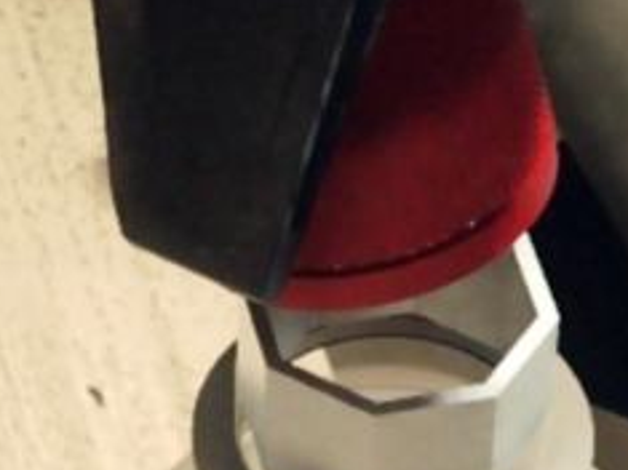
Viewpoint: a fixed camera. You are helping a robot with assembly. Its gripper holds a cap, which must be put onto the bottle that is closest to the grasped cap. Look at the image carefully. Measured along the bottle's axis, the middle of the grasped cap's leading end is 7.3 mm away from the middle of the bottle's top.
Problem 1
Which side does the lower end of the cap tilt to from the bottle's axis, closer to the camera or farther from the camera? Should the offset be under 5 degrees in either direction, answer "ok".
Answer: closer
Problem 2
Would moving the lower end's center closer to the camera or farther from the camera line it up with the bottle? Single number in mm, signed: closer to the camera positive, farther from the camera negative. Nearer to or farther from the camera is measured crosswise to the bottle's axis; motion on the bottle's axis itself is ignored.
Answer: 5
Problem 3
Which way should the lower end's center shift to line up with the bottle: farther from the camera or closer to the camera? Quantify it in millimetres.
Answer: 5 mm closer
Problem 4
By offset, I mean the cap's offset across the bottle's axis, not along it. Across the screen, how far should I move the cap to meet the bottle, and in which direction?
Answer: 3 mm to the right
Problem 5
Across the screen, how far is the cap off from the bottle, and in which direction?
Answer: 3 mm to the left
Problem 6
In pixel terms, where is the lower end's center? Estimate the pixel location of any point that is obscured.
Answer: [366, 185]
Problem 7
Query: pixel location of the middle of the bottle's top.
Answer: [396, 297]
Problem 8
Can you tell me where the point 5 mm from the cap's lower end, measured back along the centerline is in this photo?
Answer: [354, 135]
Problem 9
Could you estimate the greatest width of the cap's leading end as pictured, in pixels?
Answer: 390
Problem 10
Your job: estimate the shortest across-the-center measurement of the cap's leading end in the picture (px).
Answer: 234
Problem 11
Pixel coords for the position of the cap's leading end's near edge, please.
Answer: [357, 310]
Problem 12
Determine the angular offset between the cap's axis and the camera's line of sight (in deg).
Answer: 53
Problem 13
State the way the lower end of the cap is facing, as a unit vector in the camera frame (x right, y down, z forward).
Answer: [0.16, 0.72, 0.68]
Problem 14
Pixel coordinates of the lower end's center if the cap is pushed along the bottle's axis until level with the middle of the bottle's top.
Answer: [364, 250]
